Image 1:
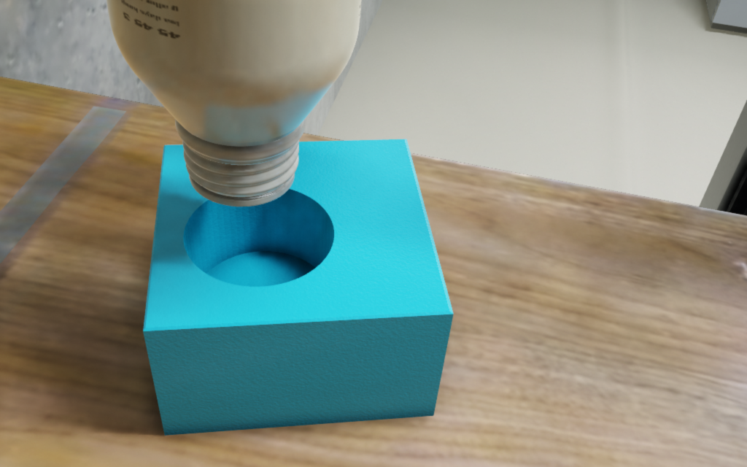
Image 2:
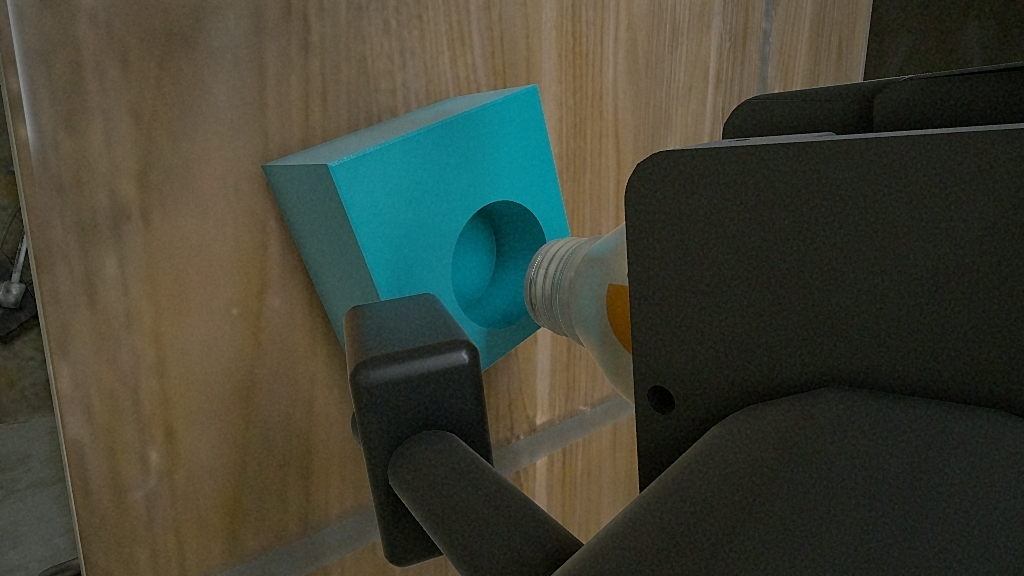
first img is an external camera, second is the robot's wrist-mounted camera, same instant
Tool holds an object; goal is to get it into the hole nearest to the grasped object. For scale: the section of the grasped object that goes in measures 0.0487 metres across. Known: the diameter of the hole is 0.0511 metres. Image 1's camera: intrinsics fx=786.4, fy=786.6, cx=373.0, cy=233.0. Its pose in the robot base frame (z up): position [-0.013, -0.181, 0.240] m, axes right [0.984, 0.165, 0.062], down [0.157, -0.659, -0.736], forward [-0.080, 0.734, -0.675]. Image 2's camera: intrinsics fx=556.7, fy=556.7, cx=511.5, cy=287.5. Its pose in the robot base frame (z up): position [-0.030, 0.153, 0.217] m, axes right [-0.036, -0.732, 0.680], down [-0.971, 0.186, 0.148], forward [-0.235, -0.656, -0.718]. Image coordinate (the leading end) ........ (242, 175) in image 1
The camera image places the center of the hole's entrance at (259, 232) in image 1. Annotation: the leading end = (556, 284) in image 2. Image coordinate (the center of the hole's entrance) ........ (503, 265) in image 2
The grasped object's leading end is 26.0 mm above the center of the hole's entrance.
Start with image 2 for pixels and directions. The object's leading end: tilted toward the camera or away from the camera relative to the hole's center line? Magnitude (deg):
Away, 2°
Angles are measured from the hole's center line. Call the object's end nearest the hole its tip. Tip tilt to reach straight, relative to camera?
2° toward the camera.
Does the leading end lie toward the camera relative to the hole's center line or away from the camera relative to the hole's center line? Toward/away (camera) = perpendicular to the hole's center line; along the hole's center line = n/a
Away
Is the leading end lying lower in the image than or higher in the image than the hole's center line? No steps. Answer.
Lower
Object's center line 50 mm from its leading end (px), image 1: (238, 30)
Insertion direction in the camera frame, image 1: [-0.06, 0.74, 0.67]
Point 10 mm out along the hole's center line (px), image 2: (521, 269)
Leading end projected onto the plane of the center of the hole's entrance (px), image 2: (508, 274)
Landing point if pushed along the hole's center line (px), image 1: (246, 235)
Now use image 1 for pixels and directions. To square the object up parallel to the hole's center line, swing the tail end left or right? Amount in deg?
Left, 2°
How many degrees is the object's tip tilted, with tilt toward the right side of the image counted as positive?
-2°
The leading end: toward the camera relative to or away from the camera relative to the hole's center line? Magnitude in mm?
Toward, 1.0 mm
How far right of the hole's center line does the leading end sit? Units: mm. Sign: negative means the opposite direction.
-4.5
